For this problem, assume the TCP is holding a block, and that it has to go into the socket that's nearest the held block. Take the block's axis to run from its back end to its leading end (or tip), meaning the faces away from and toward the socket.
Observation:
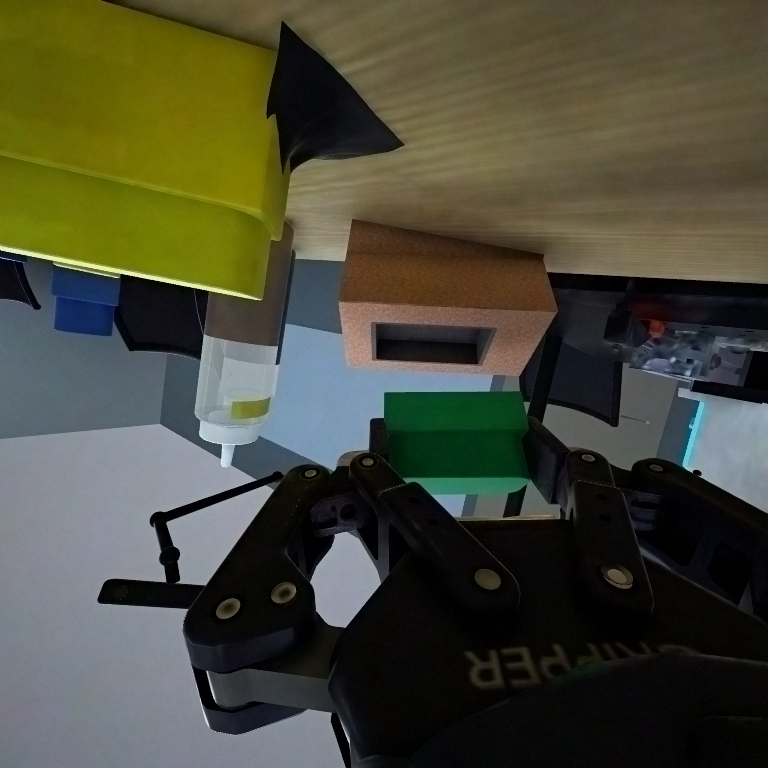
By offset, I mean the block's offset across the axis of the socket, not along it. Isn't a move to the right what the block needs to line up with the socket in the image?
No

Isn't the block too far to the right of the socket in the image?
Yes

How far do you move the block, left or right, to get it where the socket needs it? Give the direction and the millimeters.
8.3 mm left

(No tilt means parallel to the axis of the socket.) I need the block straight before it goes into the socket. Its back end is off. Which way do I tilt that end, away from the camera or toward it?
Toward the camera.

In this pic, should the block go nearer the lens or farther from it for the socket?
Farther

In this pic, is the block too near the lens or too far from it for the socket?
Too near

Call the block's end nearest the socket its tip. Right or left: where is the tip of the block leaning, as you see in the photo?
left
